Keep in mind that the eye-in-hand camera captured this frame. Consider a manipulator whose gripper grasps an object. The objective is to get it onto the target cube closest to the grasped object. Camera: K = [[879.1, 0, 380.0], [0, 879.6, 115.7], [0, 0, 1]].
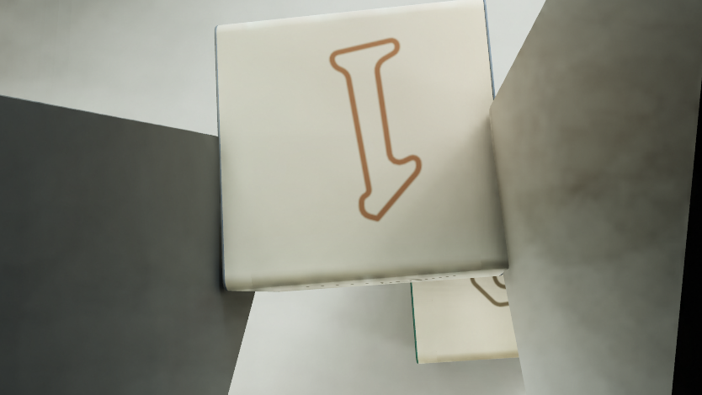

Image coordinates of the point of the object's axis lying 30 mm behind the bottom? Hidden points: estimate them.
[348, 138]
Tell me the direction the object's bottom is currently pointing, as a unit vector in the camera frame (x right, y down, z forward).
[0.12, 0.21, 0.97]
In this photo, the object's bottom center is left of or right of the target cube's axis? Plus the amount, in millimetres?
Left, 17.7 mm
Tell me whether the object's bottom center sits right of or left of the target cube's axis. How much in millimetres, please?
Left, 17.7 mm
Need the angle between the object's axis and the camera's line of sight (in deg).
10.4°
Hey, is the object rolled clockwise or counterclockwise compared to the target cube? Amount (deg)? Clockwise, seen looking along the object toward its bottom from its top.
Counterclockwise, 0.1°
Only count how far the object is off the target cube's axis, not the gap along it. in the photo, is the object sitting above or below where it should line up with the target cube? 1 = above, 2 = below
1
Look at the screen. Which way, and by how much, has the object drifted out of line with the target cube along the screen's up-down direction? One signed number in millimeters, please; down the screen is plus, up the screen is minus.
-10.3 mm
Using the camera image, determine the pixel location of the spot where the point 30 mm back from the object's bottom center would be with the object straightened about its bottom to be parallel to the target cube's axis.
[347, 136]
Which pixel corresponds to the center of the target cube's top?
[508, 255]
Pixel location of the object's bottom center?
[381, 177]
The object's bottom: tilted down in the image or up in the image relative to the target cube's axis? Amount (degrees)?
Up, 0.5°
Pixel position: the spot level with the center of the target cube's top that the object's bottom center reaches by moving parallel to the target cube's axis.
[391, 188]
